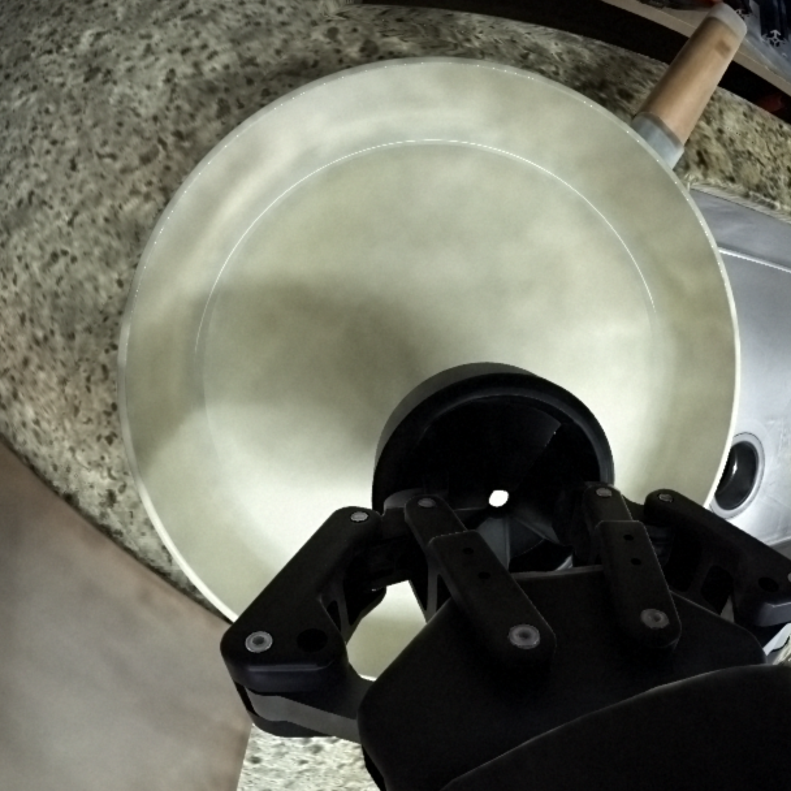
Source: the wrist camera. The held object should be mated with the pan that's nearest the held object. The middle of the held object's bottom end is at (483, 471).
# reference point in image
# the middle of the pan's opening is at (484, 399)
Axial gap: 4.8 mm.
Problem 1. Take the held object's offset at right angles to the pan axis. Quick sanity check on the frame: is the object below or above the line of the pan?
Below
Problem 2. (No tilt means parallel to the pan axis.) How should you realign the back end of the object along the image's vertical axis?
Tilt it up
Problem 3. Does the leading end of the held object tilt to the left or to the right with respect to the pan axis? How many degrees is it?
6° right
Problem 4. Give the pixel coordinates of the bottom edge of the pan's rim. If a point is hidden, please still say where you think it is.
(467, 679)
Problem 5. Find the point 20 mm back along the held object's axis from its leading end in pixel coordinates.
(494, 490)
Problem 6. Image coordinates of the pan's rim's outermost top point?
(480, 65)
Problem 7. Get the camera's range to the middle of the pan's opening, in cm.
17.8 cm
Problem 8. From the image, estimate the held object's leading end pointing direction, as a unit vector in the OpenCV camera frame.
[-0.05, -0.28, 0.96]
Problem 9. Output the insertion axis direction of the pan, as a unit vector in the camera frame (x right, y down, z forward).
[-0.15, -0.24, 0.96]
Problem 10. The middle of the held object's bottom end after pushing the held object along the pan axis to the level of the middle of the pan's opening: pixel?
(479, 467)
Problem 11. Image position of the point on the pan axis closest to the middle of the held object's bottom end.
(488, 401)
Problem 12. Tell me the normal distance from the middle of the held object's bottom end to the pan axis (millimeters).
27.2
